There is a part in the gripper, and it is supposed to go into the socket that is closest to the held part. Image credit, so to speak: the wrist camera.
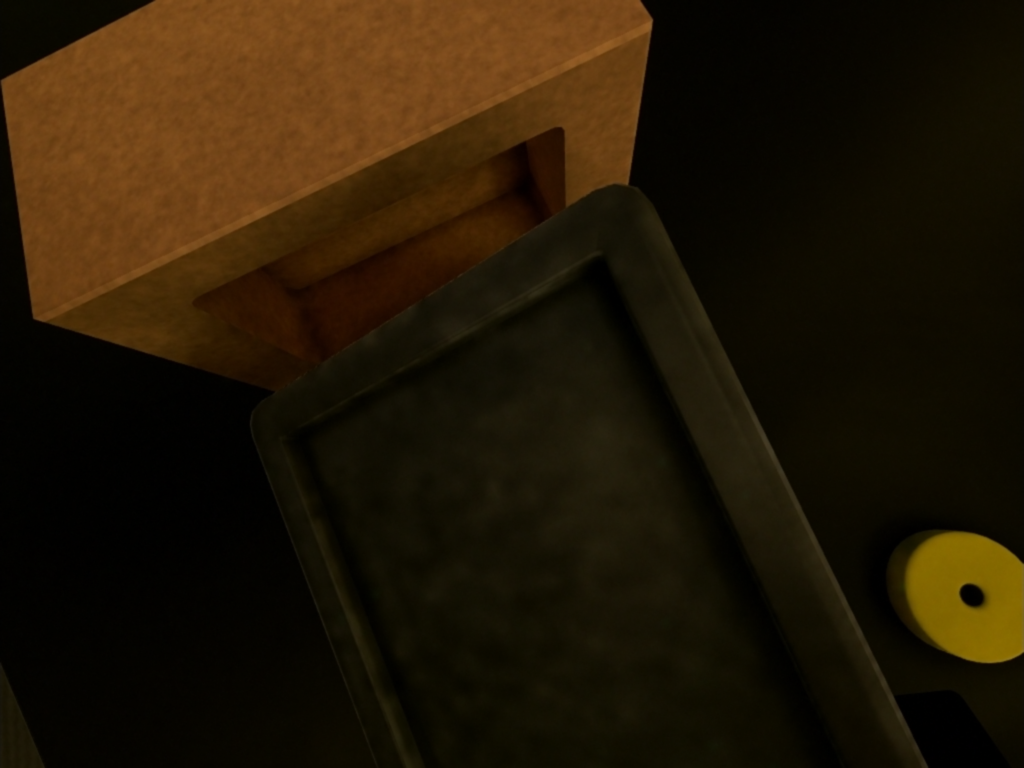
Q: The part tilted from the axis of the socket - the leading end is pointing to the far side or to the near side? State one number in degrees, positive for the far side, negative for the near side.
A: -7

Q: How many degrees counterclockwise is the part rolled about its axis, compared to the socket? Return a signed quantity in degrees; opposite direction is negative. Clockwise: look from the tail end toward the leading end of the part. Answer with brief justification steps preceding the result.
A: Across its leading end, its midline runs from (330, 402) to (649, 217)
Matched to the socket, that would run from (286, 402) to (647, 244)
So it's rolled about 20° counterclockwise
Answer: 20

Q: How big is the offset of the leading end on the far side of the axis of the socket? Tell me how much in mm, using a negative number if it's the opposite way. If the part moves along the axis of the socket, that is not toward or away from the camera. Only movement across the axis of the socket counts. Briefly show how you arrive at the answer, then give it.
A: Leading end at (462, 325), socket at (412, 271)
Gap along the axis ≈ 14.8 mm
Pushed straight in, it lands at (422, 228)
Its miss has a component of 36.3 px to the near side
Scale that way ≈ 4.18 px/mm
Offset = 36.3 / 4.18 = 8.7 mm
Answer: -8.7

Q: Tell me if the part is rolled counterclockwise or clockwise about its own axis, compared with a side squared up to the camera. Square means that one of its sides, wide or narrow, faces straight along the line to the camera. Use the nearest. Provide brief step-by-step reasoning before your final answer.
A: Across its leading end, its midline runs from (330, 402) to (649, 217)
Square to the camera, that would run from (275, 401) to (642, 252)
So it's rolled about 26° counterclockwise
Answer: counterclockwise

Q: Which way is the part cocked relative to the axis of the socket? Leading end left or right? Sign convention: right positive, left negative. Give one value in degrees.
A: 0
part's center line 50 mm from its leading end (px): (632, 735)
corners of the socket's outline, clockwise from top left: (180, 304), (562, 123), (569, 249), (317, 365)
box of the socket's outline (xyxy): [180, 123, 569, 365]
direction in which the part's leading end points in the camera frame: [-0.39, -0.91, 0.13]
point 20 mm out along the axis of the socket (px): (459, 391)
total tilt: 7 degrees
